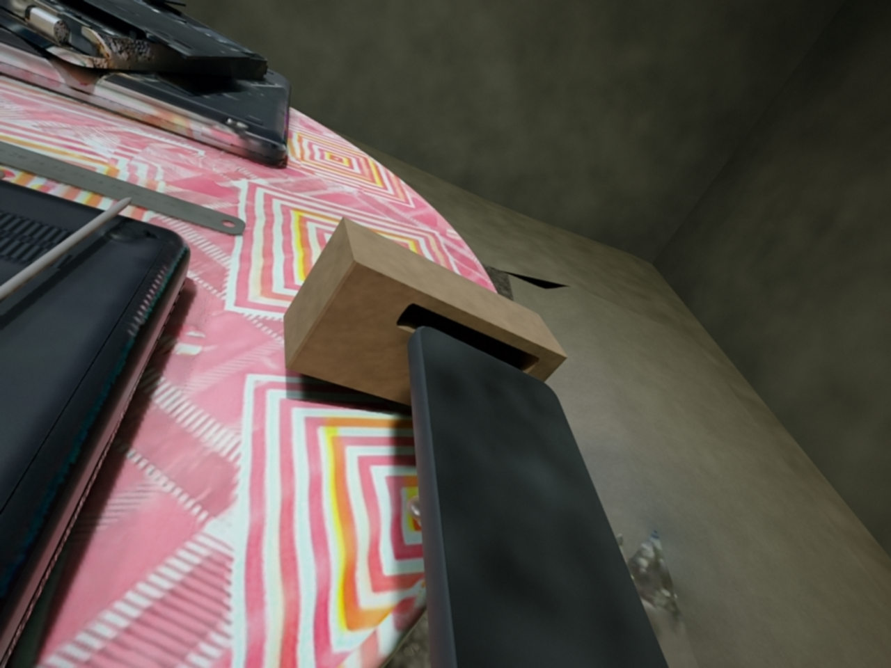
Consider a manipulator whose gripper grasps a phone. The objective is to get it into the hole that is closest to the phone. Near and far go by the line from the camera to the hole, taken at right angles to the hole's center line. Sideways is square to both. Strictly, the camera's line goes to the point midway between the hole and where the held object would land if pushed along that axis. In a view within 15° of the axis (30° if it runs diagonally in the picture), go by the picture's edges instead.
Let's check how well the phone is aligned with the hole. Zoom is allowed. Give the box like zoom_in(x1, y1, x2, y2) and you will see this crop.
zoom_in(330, 168, 830, 668)
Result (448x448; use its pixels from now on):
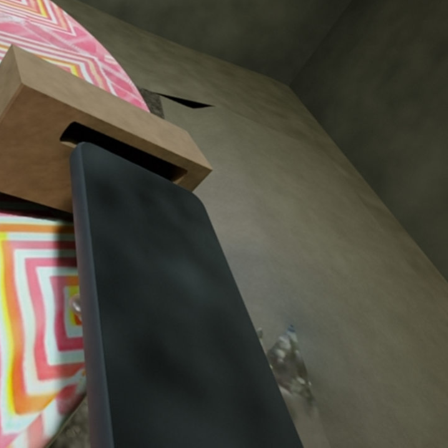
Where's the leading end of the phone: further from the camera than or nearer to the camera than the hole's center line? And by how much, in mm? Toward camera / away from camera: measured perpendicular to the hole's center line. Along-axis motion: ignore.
3 mm nearer
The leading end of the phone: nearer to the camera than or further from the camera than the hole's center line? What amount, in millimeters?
3 mm nearer
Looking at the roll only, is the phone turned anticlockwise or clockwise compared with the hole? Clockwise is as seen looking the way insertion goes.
Anticlockwise
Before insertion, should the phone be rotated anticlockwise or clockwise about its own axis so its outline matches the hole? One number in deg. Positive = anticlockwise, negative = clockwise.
-2
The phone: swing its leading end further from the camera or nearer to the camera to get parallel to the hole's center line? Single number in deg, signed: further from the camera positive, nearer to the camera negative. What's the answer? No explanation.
-7
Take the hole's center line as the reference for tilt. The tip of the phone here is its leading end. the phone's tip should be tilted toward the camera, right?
yes
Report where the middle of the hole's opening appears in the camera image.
(128, 157)
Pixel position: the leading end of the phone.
(138, 172)
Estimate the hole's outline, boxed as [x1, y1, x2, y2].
[56, 120, 189, 187]
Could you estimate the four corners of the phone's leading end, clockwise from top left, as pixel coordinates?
(84, 138), (195, 191), (184, 202), (74, 150)
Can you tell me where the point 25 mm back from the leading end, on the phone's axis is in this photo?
(147, 208)
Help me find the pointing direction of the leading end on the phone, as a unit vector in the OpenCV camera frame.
[-0.10, -0.58, 0.80]
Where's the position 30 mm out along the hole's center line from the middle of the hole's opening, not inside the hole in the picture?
(148, 197)
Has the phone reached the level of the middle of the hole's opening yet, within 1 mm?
No
